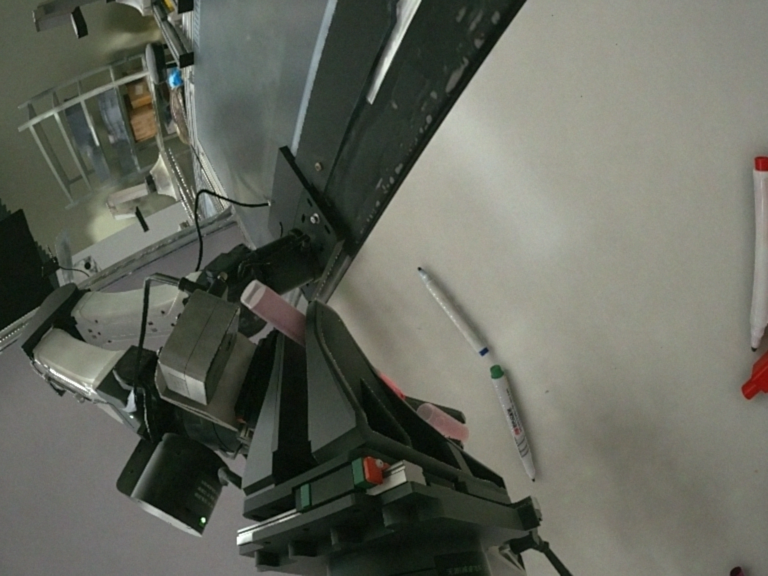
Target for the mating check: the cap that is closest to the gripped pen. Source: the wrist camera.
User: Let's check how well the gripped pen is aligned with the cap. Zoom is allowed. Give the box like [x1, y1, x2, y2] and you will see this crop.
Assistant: [370, 350, 470, 450]
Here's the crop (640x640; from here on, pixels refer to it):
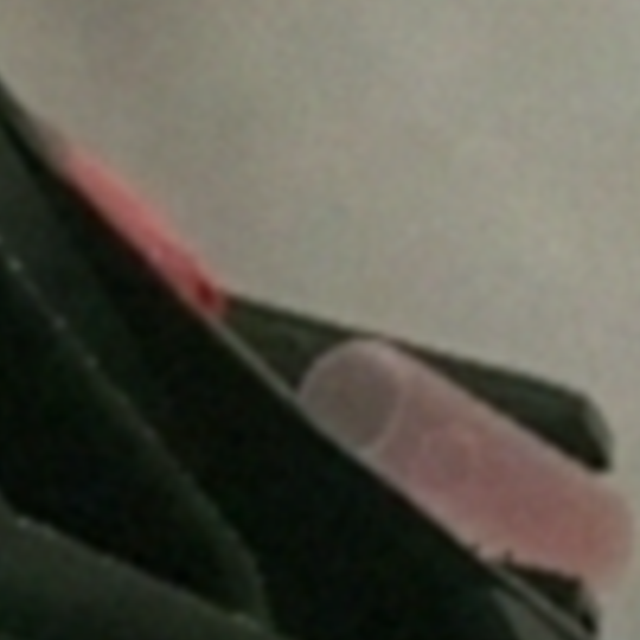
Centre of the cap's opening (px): x=349, y=403
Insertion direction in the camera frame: [0.63, 0.58, 0.51]
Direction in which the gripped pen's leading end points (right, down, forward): [0.64, 0.58, 0.51]
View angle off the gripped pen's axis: 46 deg
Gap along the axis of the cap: 14 mm
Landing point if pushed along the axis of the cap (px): x=310, y=375
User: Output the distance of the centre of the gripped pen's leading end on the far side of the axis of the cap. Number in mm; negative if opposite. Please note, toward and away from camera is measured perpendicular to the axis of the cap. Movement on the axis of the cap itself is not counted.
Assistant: +6
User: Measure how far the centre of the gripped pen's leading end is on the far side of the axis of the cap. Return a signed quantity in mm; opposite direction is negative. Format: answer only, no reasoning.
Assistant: +6
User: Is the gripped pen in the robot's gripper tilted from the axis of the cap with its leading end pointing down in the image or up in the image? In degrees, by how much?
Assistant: Hard to tell from this view: somewhere between 18 deg up and 14 deg down. A closer look or another angle would help.
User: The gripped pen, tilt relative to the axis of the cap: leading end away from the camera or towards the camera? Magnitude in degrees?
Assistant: Can't tell exactly from this view: probably between 20 deg towards and 12 deg away. A closer look or another angle would help.
